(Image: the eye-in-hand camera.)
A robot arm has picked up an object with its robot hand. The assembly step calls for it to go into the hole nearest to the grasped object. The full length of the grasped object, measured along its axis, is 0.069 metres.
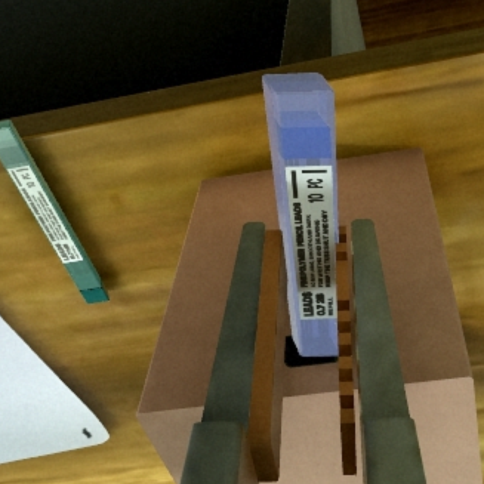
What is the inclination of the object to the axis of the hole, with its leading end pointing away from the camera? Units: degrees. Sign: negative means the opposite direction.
8
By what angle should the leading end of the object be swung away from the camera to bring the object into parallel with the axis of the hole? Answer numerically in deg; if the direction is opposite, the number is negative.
-8
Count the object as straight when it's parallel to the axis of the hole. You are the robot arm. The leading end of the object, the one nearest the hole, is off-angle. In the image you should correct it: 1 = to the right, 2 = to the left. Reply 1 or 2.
1
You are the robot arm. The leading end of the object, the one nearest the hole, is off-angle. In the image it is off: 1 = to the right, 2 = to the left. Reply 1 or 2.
2
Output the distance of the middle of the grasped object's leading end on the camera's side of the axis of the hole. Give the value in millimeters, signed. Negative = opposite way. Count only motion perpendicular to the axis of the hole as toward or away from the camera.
3.5
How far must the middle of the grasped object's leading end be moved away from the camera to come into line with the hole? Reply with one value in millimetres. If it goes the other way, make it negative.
3.5
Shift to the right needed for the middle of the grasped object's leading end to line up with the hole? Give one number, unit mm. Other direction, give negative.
-2.1
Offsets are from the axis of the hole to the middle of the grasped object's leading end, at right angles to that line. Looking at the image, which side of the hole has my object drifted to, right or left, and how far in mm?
Right, 2.1 mm
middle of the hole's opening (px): x=307, y=349
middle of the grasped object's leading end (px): x=316, y=346
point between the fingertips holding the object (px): x=310, y=252
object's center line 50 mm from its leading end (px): x=304, y=175
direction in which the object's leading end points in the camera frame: [0.03, 0.76, 0.65]
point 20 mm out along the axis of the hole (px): x=288, y=287
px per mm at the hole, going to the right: 4.5
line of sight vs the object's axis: 32°
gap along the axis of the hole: 4.2 mm
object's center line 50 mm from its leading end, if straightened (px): x=261, y=158
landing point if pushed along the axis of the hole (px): x=320, y=358
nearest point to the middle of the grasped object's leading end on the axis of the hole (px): x=303, y=337
